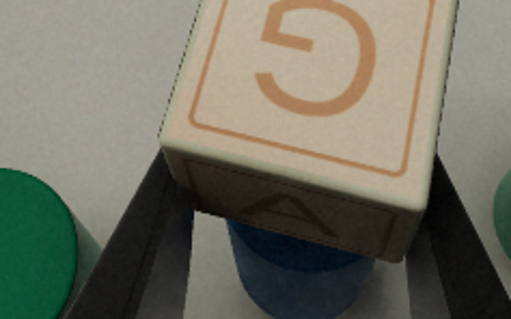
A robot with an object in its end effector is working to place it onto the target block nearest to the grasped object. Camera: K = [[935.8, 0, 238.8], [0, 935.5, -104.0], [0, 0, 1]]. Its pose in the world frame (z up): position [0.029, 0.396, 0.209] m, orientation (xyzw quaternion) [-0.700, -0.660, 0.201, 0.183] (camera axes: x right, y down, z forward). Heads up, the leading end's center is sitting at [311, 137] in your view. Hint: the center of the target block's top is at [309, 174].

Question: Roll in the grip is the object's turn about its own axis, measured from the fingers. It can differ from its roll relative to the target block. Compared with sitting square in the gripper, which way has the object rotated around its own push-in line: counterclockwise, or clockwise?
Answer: It has rotated clockwise, by 12 degrees.
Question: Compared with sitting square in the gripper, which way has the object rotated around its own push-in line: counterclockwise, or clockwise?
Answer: It has rotated clockwise, by 12 degrees.
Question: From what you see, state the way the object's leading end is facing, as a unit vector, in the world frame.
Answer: [0.00, -0.01, -1.00]
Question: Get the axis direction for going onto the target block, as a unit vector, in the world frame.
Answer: [0.00, 0.00, -1.00]
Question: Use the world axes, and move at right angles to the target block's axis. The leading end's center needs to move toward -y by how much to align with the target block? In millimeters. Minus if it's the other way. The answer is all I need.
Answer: 0
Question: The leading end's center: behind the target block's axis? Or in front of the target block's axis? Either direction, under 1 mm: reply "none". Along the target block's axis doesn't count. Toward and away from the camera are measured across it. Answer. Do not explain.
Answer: none
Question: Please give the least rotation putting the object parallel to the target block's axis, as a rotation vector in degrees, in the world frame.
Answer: [1, 0, 0]
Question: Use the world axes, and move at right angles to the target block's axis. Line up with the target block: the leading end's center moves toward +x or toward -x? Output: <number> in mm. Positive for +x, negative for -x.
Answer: 0
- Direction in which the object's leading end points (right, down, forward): [0.03, 0.53, 0.85]
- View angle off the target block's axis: 15°
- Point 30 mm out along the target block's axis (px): [314, 111]
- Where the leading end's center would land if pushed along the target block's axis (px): [308, 172]
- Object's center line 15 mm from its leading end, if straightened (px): [315, 101]
